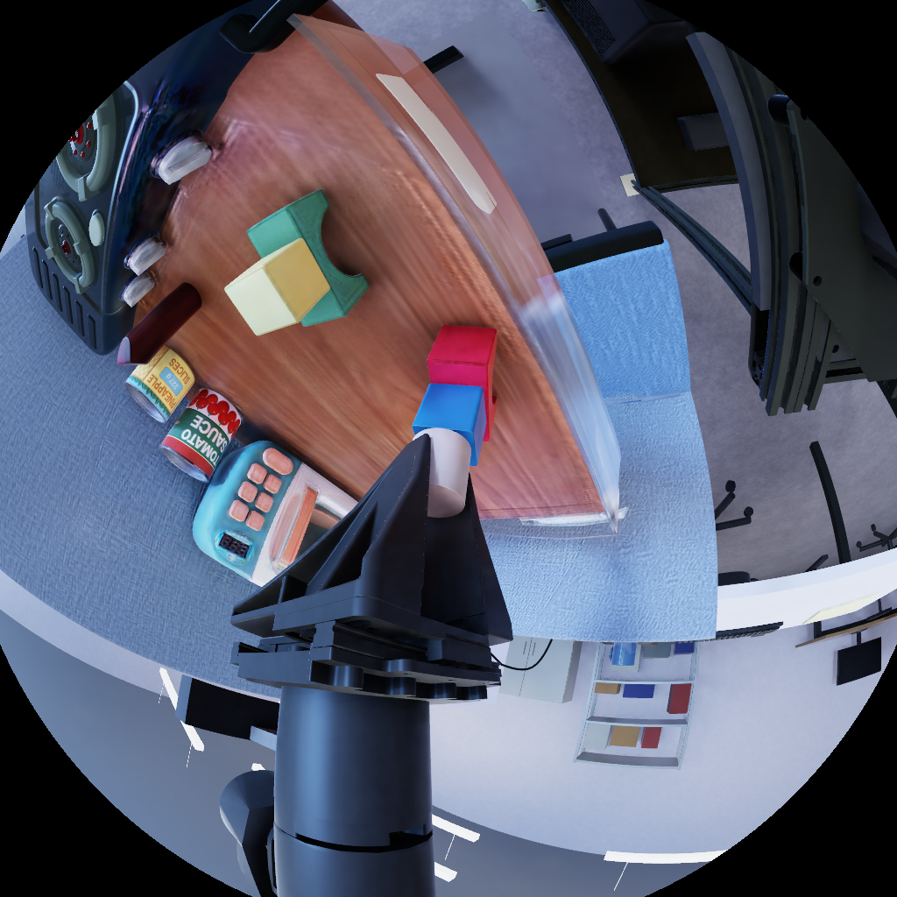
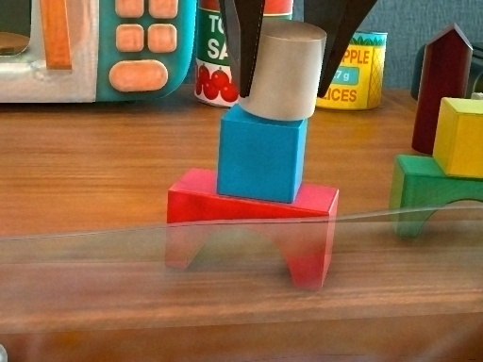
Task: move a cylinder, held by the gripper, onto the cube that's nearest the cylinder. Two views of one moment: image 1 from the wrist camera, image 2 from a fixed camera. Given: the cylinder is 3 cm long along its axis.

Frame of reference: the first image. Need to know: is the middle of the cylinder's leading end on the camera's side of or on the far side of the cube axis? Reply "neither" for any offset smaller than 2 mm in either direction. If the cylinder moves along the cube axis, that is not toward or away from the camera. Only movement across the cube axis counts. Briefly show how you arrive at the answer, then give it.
The first image: leading end at (441, 447), cube at (445, 447)
The second image: leading end at (275, 106), cube at (265, 114)
Let g be the gap along the axis, d the offset away from the first image's camera, and s the offset to the right in the first image
s ≈ -1.9 mm
In the first image it looks 1.0 mm out along the axis: 0.84 g + 0.55 d = 1.0
In the second image it looks 3.4 mm across the axis (right is positive): -0.89 d - 0.45 s = 3.4
Solving: g = 3.1 mm, d = -2.9 mm
Final answer: camera's side

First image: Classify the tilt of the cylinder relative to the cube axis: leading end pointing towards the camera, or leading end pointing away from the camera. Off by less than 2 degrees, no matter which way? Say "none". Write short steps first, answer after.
If it were straight, the cylinder would be seen about 57° from end-on
It's seen about 51° from end-on
Its back end leans 57 - 51 = 6° towards the camera, so its leading end points away from the camera
Final answer: away

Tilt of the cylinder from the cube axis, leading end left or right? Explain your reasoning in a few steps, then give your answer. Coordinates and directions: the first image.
Leading end at (441, 447)
20 mm back along its center line: (434, 482)
If it were straight, that would be at (430, 484)
The difference has a component of 4.0 px right
At about 2.26 px/mm, that's 4.0 / 2.26 = 1.8 mm
Its back end leans asin(1.8 / 20) = 5° that way, so its leading end points left
Final answer: left
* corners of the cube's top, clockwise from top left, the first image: (410, 425), (473, 431), (477, 467), (423, 459)
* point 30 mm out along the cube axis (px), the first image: (429, 501)
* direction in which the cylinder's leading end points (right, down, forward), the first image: [0.14, -0.77, 0.63]
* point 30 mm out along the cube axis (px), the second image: (272, 33)
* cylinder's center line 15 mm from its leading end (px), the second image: (281, 68)
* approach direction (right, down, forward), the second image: [-0.07, 0.95, 0.31]
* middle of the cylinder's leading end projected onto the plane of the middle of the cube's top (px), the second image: (275, 114)
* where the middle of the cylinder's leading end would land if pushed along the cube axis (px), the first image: (443, 442)
